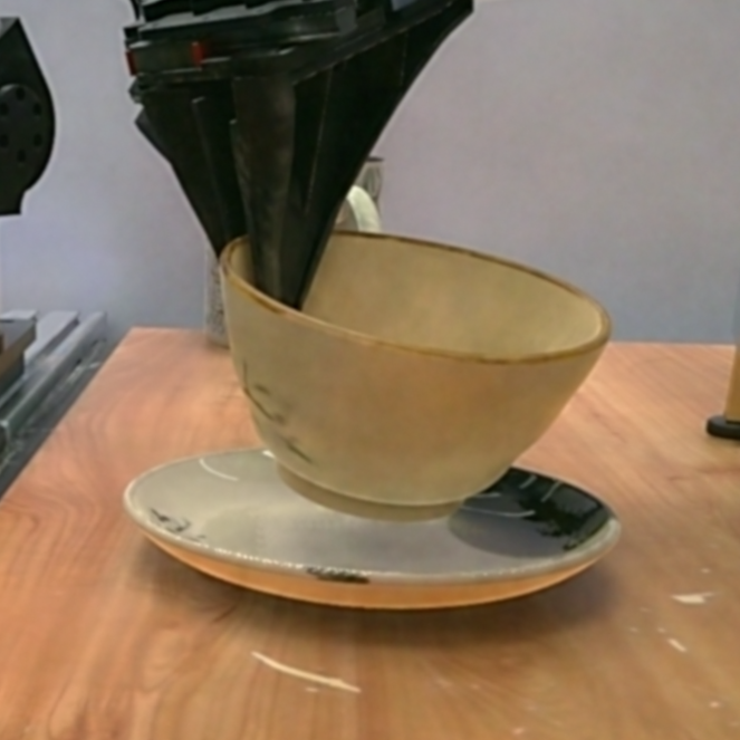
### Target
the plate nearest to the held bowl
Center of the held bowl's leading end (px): (367, 480)
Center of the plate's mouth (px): (363, 502)
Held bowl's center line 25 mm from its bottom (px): (384, 406)
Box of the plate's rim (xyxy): [139, 447, 602, 578]
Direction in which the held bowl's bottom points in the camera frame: [-0.10, 0.88, 0.47]
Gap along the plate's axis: 7.6 mm
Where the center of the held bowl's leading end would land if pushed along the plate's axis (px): (366, 503)
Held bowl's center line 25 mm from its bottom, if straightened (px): (373, 401)
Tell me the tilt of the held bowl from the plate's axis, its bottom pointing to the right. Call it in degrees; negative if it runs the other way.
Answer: -7
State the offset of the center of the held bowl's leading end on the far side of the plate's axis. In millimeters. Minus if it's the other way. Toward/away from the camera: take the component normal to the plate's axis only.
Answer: -1.5
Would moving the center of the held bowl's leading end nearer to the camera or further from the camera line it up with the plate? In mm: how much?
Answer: 1.5 mm further
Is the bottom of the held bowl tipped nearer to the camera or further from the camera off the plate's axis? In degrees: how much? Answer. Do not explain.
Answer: 8° further
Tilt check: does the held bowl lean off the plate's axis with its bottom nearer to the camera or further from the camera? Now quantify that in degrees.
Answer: 8° further
